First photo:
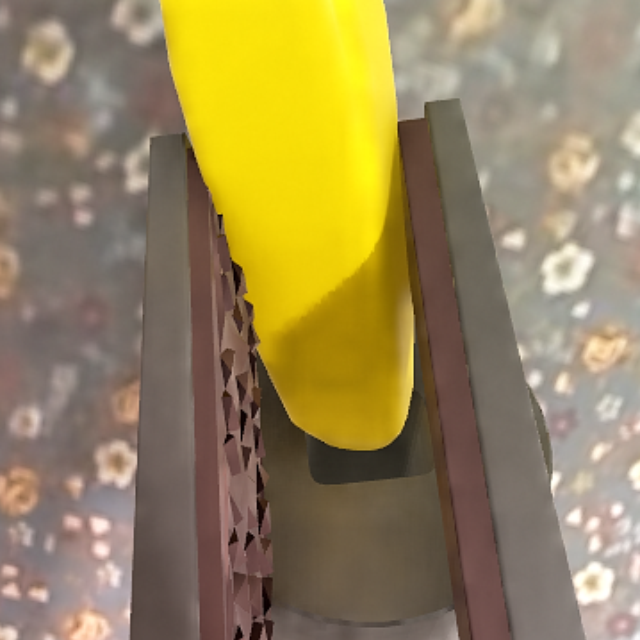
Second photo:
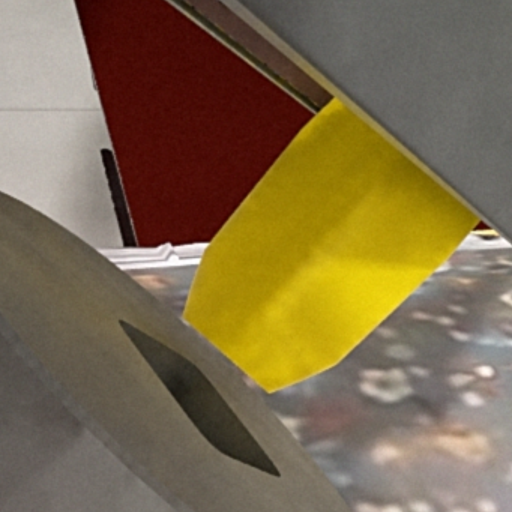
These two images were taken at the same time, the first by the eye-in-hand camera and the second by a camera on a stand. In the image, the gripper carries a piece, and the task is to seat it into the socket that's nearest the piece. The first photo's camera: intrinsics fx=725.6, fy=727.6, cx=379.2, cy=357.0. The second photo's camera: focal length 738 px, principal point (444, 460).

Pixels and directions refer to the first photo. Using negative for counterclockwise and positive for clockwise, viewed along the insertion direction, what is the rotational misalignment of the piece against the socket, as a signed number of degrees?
+19°
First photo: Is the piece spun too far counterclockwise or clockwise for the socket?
Clockwise
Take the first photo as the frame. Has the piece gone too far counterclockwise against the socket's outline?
No
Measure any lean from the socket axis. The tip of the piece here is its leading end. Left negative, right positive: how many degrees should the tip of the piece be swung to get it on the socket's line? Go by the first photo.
-9°
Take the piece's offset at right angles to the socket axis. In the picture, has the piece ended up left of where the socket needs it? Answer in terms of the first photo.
Yes
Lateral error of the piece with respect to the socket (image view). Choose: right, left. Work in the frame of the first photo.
Left
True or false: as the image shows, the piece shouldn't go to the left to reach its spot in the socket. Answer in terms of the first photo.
True
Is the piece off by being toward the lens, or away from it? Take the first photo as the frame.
Toward the lens, 1 mm.
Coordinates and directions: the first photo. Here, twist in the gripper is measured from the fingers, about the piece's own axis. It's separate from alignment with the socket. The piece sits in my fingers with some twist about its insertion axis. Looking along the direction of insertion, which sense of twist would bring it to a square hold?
Counterclockwise
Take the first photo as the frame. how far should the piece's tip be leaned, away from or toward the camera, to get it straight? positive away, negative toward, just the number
+3°
